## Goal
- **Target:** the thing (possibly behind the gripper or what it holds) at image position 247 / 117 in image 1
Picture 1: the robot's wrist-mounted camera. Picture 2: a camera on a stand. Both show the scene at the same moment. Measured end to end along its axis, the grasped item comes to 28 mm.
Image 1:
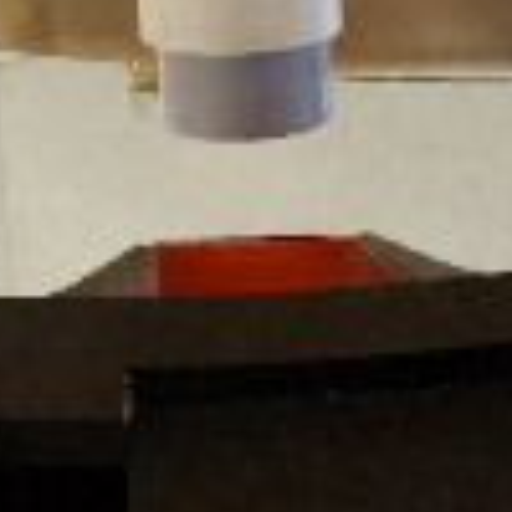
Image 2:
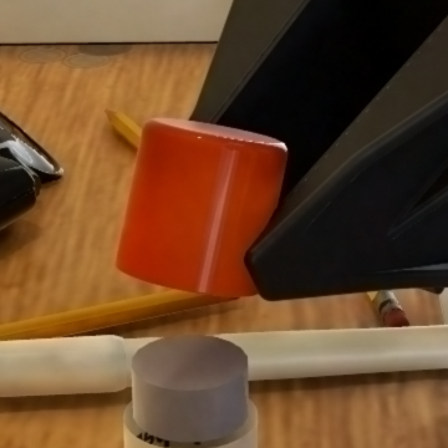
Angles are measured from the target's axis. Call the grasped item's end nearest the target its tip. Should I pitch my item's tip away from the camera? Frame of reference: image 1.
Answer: No.

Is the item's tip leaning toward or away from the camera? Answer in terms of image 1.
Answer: It's leaning away from the camera.

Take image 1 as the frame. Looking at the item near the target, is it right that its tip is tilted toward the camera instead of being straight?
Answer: No

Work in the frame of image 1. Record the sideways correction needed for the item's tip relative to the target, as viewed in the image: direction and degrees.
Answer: Left, 2°

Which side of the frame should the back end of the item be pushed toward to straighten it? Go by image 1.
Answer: Right

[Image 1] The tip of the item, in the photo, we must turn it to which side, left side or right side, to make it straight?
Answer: left
